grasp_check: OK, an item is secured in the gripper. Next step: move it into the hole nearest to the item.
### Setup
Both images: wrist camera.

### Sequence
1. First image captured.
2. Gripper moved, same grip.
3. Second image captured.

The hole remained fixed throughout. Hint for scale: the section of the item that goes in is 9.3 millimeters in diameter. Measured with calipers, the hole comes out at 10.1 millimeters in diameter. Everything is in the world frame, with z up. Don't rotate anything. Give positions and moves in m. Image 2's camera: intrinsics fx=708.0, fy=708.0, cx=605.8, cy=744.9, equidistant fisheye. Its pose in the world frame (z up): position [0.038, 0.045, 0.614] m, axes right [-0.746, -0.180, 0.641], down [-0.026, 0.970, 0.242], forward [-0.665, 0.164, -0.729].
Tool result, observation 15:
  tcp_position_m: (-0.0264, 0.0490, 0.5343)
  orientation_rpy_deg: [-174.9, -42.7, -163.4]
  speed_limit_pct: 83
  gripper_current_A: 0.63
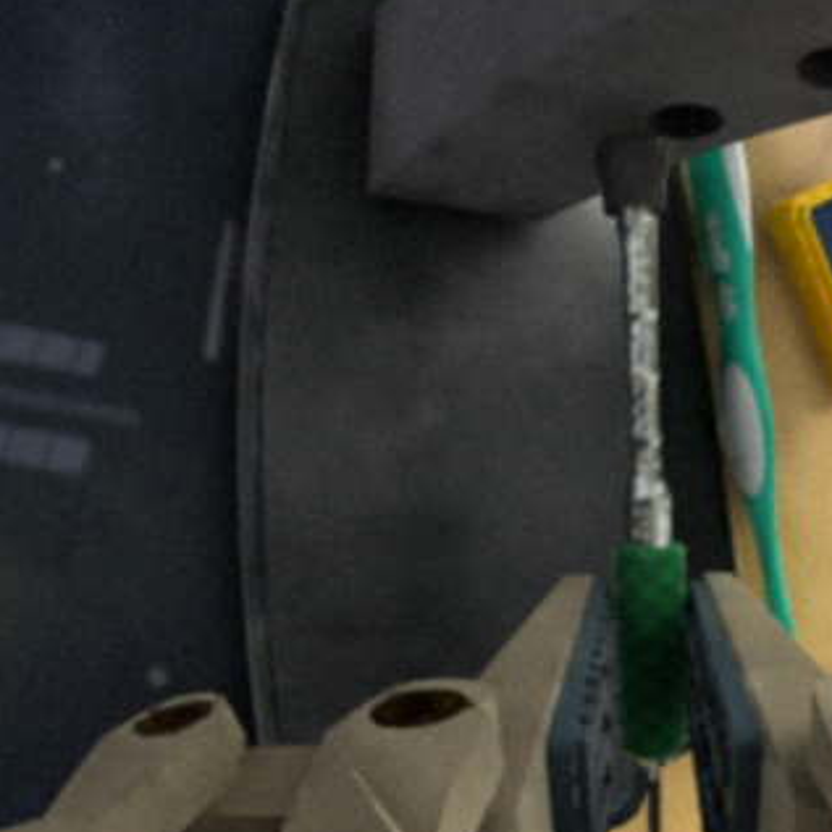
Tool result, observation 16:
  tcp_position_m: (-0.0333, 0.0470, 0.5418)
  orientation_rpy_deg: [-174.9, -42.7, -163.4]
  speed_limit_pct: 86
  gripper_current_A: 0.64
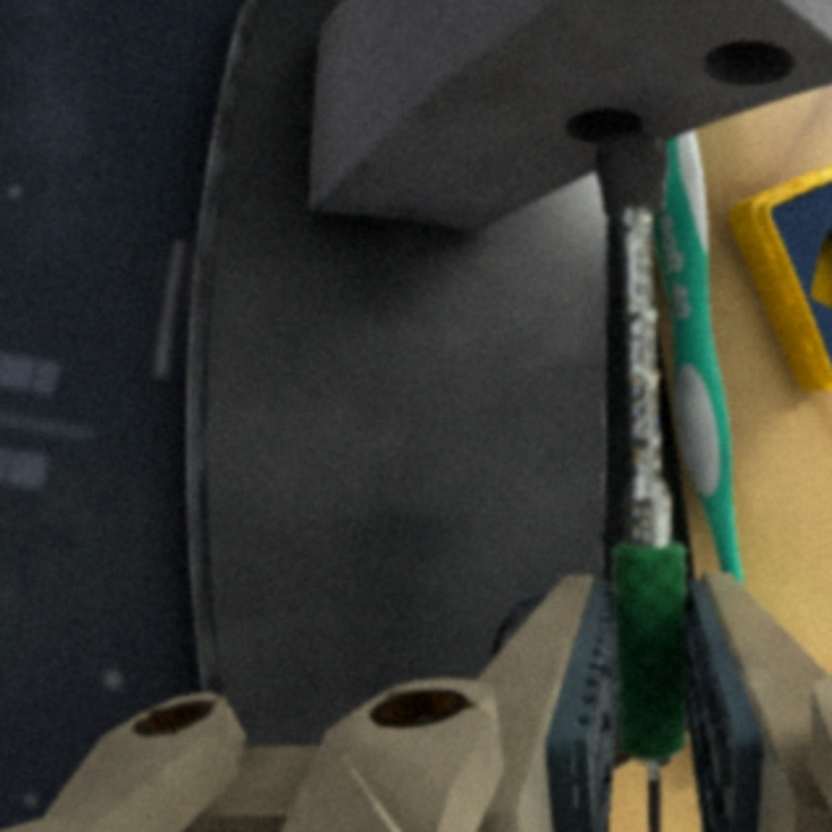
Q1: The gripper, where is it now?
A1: (-0.0333, 0.0470, 0.5418)
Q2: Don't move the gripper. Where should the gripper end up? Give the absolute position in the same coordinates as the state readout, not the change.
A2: (-0.0333, 0.0470, 0.5418)
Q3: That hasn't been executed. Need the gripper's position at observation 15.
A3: (-0.0264, 0.0490, 0.5343)
